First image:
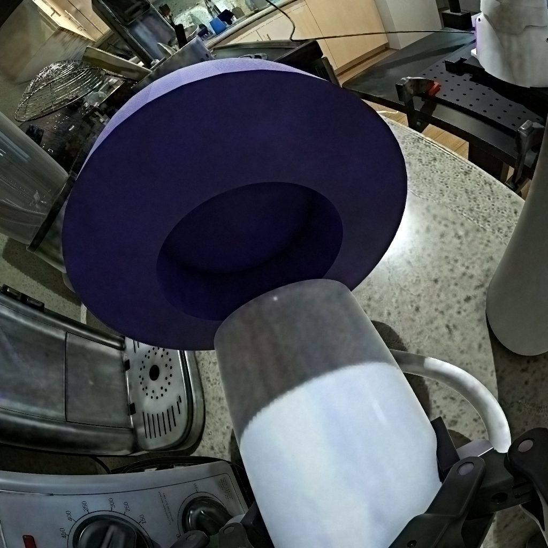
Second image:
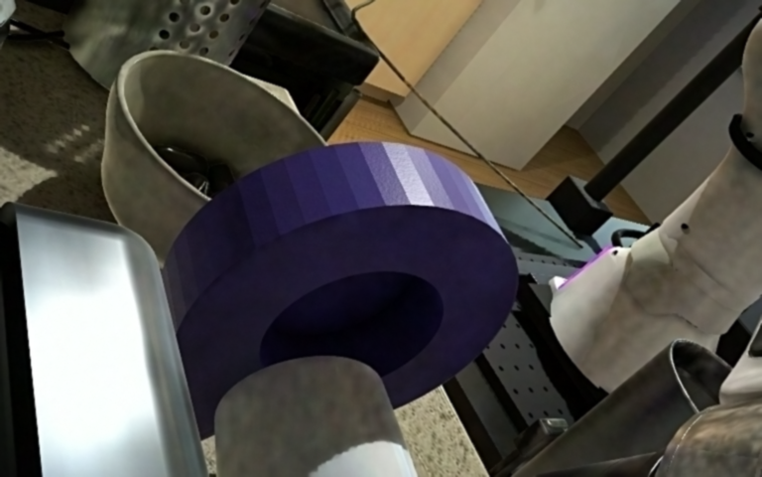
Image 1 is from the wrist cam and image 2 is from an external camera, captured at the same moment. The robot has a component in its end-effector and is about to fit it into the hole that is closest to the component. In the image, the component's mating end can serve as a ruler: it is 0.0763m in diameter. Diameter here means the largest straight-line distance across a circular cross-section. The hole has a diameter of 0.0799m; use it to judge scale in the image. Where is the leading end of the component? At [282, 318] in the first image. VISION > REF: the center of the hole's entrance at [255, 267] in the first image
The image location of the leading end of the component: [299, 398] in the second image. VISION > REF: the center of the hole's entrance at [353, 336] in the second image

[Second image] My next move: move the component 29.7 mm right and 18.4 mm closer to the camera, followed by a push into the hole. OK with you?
No. Swing the component's back end 3.9° right and 2.4° closer to the camera, pivoting on its leading end. Then make that move, and guide it straight in.
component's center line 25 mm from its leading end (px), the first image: [301, 363]
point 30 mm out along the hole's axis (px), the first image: [280, 330]
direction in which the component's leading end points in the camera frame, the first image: [-0.34, -0.78, 0.51]
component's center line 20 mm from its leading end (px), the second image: [307, 441]
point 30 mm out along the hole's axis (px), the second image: [375, 396]
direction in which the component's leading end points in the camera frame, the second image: [-0.24, -0.76, 0.61]
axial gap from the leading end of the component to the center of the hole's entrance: 9.0 mm
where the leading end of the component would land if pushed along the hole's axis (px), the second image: [294, 380]
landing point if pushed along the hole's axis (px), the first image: [276, 304]
